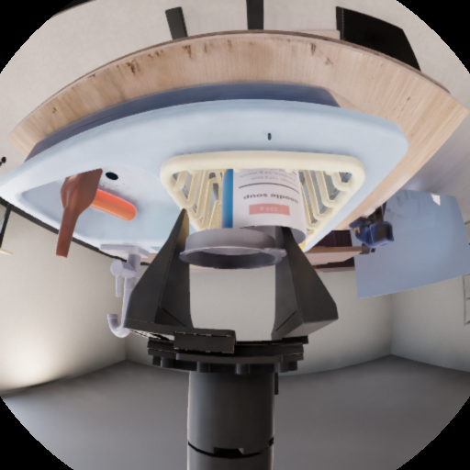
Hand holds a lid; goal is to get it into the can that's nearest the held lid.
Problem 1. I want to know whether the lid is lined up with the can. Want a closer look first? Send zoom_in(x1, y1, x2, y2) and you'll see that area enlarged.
zoom_in(110, 100, 380, 370)
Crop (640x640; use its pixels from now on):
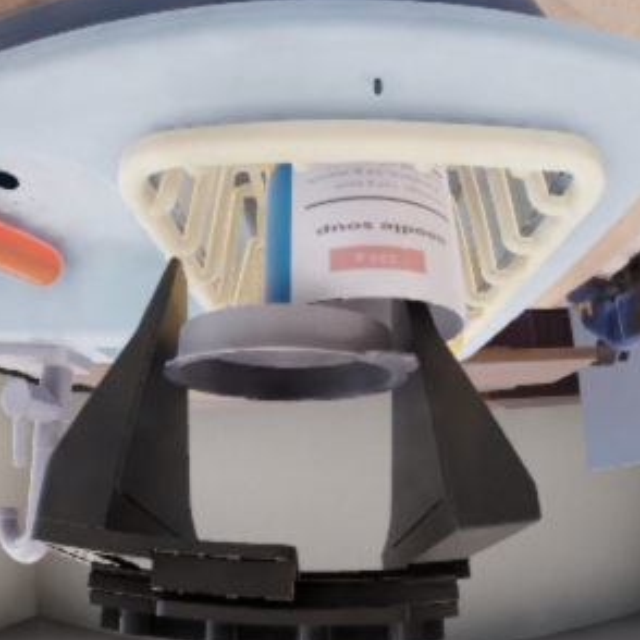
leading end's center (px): (286, 341)
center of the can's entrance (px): (364, 333)
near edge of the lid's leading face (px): (274, 303)
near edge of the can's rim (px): (373, 296)
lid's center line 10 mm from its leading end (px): (285, 376)
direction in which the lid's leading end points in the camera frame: [0.01, -0.95, 0.32]
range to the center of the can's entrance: 14.0 cm
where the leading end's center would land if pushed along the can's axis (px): (286, 324)
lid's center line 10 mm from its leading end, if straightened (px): (285, 376)
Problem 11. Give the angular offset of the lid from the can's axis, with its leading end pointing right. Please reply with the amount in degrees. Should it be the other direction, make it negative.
0
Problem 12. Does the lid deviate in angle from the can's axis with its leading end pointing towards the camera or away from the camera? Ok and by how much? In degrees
0°
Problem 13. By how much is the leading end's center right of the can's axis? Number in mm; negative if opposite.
-22.6
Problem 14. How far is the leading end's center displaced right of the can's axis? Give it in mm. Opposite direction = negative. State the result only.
-22.6
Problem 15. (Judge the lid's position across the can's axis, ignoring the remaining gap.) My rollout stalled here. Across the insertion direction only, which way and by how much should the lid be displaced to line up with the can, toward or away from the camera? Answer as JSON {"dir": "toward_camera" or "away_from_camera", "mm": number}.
{"dir": "away_from_camera", "mm": 8.8}
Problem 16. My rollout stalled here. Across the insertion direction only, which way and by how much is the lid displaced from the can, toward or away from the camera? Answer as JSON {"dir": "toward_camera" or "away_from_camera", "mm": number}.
{"dir": "toward_camera", "mm": 8.8}
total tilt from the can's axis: 0°
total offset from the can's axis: 24.2 mm
